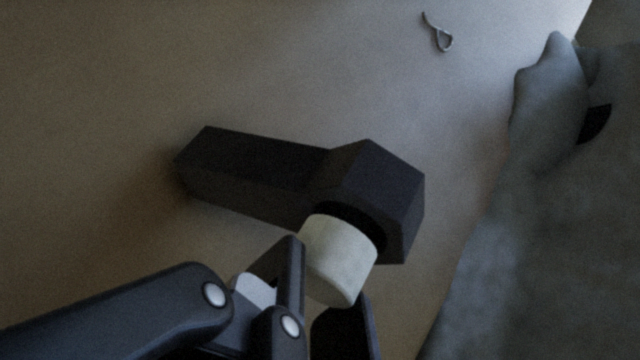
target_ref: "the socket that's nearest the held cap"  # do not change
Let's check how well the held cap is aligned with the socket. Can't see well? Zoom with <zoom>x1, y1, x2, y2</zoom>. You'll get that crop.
<zoom>270, 140, 490, 360</zoom>
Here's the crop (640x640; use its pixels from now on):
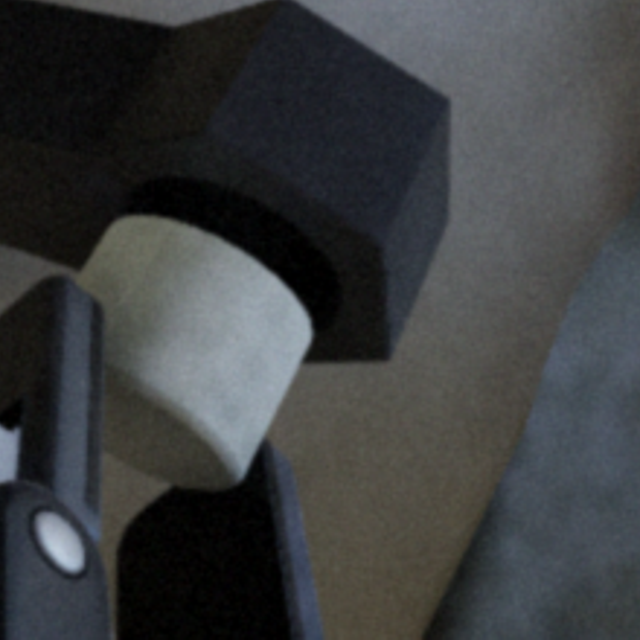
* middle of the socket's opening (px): (227, 261)
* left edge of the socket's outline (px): (122, 202)
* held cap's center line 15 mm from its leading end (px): (143, 400)
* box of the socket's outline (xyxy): [120, 177, 341, 337]
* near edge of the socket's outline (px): (260, 202)
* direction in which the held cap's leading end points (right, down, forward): [0.47, -0.73, 0.49]
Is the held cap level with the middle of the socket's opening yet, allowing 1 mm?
no
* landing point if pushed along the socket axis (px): (241, 225)
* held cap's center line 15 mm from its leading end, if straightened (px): (146, 397)
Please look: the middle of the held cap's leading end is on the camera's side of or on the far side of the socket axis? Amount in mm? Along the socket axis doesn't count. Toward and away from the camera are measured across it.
camera's side, 9 mm
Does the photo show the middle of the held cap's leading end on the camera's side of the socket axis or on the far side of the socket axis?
camera's side
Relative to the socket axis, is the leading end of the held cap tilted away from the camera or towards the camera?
towards
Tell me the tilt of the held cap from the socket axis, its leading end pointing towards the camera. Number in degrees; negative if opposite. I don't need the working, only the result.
5
